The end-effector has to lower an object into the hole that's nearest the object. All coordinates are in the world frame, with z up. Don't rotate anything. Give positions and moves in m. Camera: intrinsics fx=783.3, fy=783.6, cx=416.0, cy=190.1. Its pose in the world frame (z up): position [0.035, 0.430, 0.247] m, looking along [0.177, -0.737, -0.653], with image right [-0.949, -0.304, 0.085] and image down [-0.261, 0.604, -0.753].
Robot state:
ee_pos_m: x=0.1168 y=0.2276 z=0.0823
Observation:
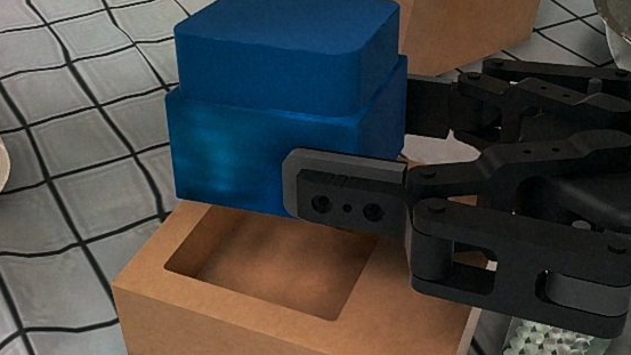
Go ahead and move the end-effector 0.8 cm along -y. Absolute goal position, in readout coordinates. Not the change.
x=0.1168 y=0.2196 z=0.0823

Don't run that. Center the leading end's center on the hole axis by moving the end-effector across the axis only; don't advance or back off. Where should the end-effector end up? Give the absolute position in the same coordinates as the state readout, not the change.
x=0.1170 y=0.2379 z=0.0823
